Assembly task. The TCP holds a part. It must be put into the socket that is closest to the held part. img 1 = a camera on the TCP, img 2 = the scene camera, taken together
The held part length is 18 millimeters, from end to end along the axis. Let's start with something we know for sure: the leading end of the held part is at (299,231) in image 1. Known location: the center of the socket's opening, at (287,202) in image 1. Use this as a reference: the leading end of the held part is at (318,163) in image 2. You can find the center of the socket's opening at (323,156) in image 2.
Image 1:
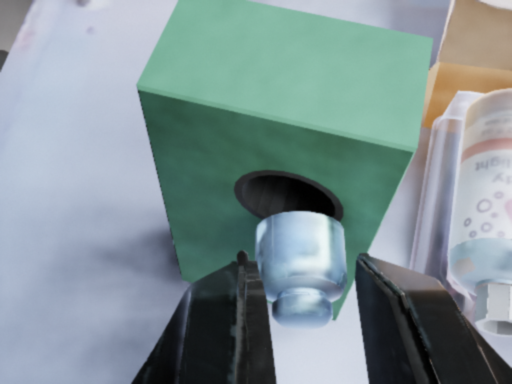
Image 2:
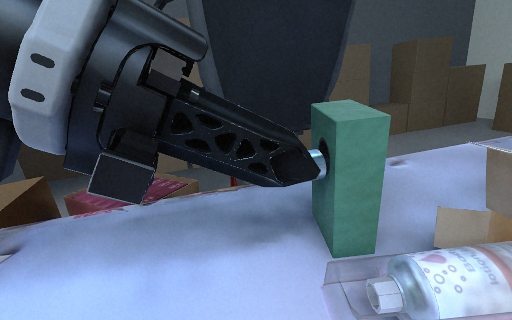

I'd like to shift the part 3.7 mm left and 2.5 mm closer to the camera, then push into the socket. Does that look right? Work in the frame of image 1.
Not yet. Tilt the part's back end 14 degrees left, pivoting on its leading end. Then make that move, and push it straight in.
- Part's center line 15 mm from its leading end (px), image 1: (302,304)
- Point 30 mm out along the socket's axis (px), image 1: (247,349)
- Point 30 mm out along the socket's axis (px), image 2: (272,162)
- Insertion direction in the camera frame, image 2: [0.99, -0.12, 0.01]
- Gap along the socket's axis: 4.2 mm
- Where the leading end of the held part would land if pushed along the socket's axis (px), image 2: (325,162)
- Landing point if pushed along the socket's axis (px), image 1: (304,213)
